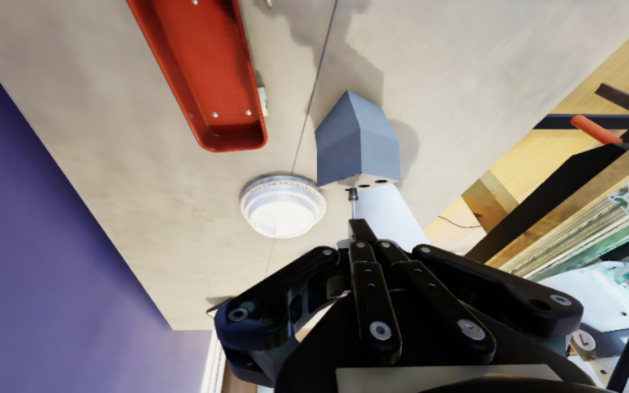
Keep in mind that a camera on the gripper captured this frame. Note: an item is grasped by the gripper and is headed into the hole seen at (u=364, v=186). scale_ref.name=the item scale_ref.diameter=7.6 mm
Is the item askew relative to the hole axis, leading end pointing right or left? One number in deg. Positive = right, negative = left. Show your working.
Leading end at (352, 189)
20 mm back along its center line: (354, 214)
If it were straight, that would be at (353, 215)
The difference has a component of 1.0 px right
At about 1.35 px/mm, that's 1.0 / 1.35 = 0.7 mm
Its tail end leans asin(0.7 / 20) = 2° that way, so its leading end points left
So: -2
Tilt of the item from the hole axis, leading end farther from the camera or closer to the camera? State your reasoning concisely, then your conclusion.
If it were straight, the item would be seen about 78° from end-on
It's seen about 68° from end-on
Its tail end leans 78 - 68 = 10° closer to the camera, so its leading end points farther from the camera
So: Farther
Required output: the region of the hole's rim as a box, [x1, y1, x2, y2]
[357, 184, 370, 187]
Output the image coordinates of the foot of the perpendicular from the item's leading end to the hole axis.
(364, 189)
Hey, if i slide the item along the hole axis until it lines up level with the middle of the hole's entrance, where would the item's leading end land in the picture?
(352, 185)
